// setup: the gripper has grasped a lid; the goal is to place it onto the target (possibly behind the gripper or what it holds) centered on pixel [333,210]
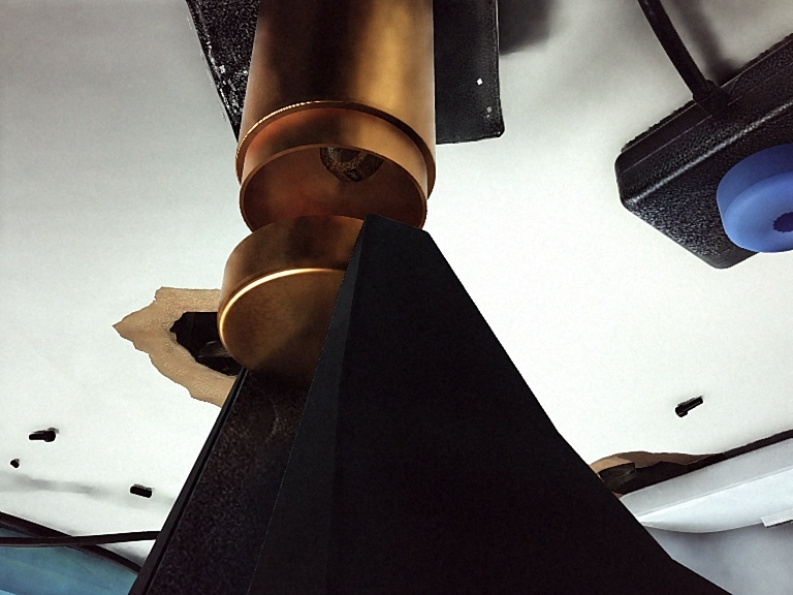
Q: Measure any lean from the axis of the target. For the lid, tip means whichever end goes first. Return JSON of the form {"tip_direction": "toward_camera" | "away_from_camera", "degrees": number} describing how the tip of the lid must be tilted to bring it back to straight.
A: {"tip_direction": "toward_camera", "degrees": 4}

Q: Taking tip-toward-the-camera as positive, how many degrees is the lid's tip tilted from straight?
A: -4 degrees

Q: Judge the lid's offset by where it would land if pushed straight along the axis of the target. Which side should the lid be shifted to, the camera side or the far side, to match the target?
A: The camera side, 6.6 mm.

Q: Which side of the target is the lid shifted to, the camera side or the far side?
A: The far side, 6.6 mm.

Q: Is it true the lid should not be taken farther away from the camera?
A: Yes
